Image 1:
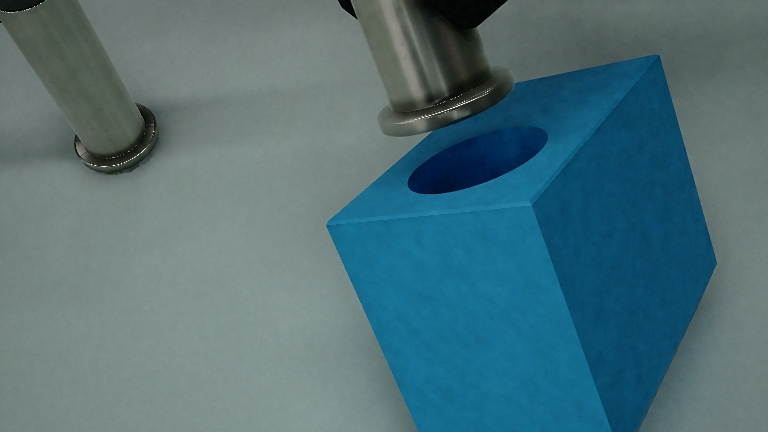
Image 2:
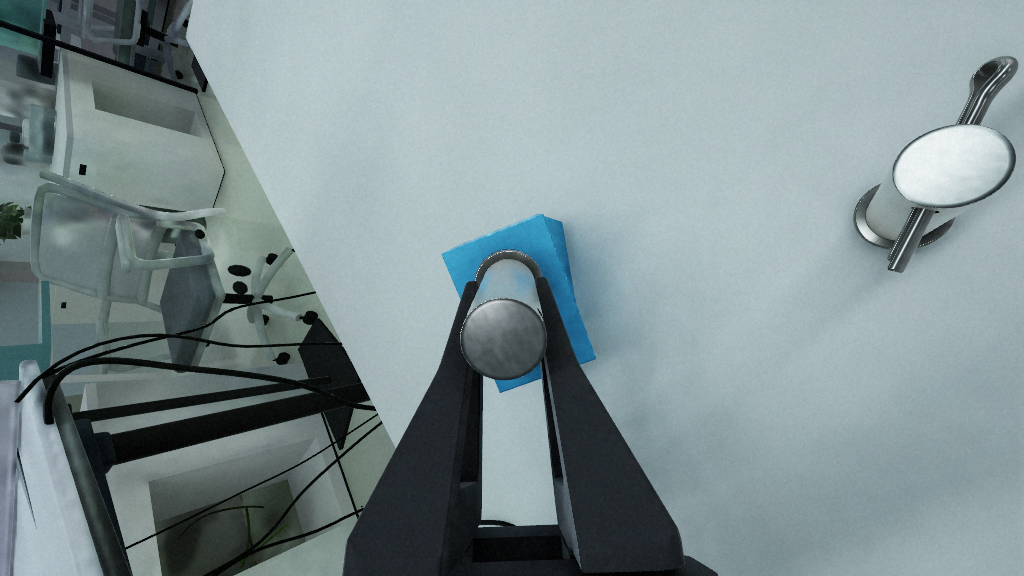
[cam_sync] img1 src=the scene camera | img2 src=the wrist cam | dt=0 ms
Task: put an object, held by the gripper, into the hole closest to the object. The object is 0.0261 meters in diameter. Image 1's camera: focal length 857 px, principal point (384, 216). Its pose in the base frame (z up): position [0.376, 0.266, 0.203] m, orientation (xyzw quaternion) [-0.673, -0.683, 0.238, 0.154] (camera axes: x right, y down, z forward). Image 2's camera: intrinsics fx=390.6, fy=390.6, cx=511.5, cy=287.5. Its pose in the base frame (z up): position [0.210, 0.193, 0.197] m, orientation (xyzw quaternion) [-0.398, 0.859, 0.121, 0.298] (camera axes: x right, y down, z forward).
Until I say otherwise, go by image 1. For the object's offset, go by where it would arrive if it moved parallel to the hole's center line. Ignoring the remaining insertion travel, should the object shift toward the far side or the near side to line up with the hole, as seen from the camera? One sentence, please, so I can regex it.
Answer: It should shift toward the far side.

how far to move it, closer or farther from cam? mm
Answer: farther, 0.8 mm

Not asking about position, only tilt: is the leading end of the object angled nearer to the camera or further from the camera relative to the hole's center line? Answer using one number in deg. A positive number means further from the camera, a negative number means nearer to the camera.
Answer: -1

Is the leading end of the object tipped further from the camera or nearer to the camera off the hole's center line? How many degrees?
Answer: 1 degree nearer

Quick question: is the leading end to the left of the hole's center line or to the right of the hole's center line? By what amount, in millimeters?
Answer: 1.7 mm left
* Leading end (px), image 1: (447, 108)
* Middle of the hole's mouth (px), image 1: (476, 158)
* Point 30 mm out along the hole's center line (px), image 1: (420, 8)
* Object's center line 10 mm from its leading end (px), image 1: (429, 57)
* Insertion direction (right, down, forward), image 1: [0.37, 0.87, 0.33]
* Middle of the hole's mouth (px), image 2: (508, 282)
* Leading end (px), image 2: (508, 283)
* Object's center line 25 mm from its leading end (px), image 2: (507, 298)
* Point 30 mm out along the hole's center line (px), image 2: (506, 298)
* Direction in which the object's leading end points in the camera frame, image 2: [0.01, -0.21, 0.98]
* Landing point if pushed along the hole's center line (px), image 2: (509, 278)
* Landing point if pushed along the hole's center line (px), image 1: (468, 163)
